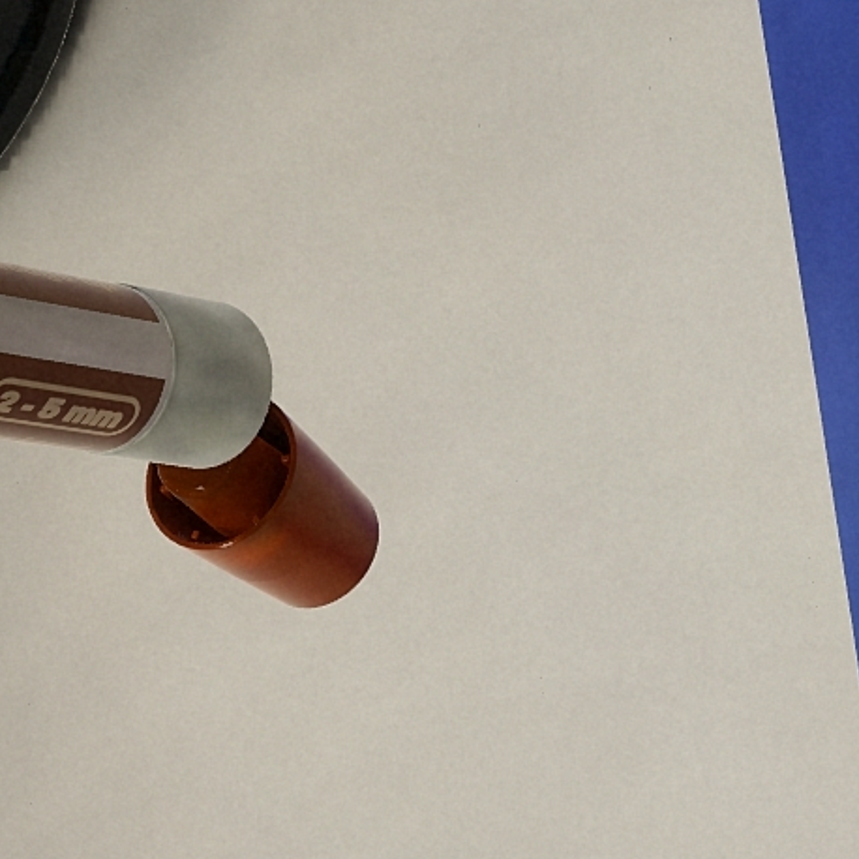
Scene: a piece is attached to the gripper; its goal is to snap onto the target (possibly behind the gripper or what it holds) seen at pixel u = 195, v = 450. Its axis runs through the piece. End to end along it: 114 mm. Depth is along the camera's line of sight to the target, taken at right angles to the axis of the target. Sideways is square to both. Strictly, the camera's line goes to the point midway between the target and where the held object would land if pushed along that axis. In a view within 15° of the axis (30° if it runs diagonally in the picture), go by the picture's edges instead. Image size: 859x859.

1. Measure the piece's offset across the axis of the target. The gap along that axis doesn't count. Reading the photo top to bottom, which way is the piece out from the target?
Toward the top
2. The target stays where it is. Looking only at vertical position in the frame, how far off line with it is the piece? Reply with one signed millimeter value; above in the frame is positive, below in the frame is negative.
+6.2 mm
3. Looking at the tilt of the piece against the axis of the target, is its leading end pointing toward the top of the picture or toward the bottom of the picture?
Up
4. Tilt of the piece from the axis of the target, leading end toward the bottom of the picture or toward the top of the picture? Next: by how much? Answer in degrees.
Up, 17°
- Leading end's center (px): (207, 384)
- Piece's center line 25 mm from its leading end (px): (51, 359)
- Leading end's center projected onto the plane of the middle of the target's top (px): (227, 400)
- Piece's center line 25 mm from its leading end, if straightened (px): (86, 291)
